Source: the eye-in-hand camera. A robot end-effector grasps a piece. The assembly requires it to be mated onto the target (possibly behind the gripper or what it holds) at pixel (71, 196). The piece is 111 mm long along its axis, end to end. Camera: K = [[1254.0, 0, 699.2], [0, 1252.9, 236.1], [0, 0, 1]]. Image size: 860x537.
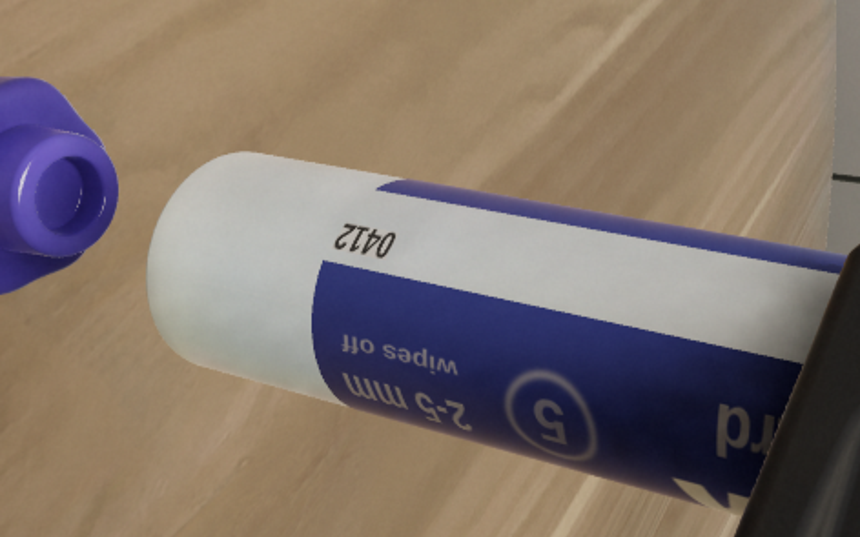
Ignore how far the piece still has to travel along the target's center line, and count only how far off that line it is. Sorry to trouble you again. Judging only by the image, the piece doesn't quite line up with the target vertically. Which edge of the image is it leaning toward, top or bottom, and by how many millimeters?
Bottom, 2.8 mm

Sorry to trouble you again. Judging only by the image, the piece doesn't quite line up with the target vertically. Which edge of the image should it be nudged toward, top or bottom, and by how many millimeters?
Top, 2.8 mm

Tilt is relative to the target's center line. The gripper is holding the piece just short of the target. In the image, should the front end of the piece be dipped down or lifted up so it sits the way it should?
down

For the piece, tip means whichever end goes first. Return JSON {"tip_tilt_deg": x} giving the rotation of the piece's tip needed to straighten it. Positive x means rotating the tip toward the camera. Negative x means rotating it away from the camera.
{"tip_tilt_deg": 2}

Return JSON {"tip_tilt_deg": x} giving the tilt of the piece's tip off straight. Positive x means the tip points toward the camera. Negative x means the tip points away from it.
{"tip_tilt_deg": -2}
